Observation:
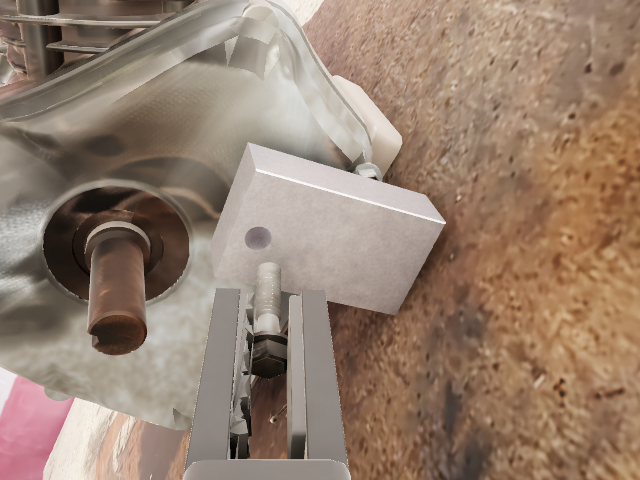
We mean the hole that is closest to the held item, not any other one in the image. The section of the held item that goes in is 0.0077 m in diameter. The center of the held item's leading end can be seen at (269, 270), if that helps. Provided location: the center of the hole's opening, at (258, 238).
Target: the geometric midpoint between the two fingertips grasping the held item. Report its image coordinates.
(269, 330)
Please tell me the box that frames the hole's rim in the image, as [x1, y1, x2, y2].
[244, 226, 271, 250]
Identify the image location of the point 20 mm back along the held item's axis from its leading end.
(268, 319)
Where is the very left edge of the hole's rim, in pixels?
(244, 241)
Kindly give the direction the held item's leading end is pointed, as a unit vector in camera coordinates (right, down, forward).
[-0.04, -0.70, 0.71]
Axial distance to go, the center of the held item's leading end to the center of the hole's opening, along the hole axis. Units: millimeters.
21 mm
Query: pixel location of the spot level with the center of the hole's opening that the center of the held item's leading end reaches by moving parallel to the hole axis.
(260, 237)
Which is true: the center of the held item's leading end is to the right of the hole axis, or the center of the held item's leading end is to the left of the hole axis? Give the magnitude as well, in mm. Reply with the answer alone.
right, 1 mm
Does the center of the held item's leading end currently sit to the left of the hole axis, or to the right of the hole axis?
right
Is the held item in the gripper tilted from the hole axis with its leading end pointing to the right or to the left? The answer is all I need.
right
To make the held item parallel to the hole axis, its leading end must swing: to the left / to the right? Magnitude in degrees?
left, 11°
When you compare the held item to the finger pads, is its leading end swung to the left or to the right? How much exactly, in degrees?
0°
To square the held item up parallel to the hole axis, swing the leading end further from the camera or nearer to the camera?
further
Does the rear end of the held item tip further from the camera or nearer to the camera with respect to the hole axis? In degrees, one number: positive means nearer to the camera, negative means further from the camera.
-12
